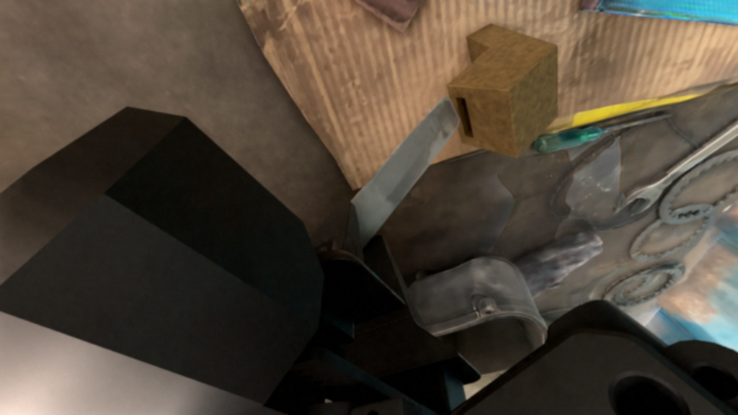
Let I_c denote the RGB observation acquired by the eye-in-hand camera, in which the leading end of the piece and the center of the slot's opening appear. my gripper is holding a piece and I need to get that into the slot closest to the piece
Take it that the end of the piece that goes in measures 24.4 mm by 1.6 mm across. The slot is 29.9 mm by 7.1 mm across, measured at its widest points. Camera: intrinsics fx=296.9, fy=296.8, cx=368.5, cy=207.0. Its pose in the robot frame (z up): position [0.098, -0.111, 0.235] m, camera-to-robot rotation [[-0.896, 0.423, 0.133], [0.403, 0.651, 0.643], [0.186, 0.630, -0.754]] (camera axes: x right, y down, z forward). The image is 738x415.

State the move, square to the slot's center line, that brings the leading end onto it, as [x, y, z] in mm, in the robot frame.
[-1.3, 9.5, 2.5]
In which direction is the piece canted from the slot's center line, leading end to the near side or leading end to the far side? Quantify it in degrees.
2° to the far side
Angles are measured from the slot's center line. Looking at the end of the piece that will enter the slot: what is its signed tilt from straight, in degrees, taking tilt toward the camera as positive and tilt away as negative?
-2°
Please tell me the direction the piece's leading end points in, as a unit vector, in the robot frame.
[-0.83, -0.07, -0.55]
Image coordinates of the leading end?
(454, 108)
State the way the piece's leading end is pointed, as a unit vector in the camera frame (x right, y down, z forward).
[0.62, -0.74, 0.25]
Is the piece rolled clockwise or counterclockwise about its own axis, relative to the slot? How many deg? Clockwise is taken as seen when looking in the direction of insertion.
8° counterclockwise
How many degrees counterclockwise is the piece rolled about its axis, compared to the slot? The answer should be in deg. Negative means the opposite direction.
8
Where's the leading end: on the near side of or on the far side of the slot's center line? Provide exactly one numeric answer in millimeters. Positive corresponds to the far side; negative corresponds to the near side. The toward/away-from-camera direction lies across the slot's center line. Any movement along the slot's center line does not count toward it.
-3.8
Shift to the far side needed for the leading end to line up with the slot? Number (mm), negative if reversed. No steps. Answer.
3.8
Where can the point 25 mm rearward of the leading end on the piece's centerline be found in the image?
(431, 136)
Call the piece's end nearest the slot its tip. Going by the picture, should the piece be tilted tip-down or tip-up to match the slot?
tip-down
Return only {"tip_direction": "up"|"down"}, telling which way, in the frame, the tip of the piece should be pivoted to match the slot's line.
{"tip_direction": "down"}
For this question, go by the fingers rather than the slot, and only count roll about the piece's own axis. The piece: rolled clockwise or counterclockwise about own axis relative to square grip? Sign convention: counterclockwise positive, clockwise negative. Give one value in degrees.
0
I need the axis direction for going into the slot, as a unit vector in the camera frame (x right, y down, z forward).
[0.72, -0.66, 0.22]
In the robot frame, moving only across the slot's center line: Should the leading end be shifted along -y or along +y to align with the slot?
+y
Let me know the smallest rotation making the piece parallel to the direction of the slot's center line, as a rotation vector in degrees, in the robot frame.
[2, 7, -4]
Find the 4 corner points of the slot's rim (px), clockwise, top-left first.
(455, 96), (464, 97), (474, 138), (465, 136)
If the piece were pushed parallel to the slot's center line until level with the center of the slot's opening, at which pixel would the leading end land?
(458, 104)
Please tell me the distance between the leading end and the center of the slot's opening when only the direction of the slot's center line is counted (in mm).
4.0
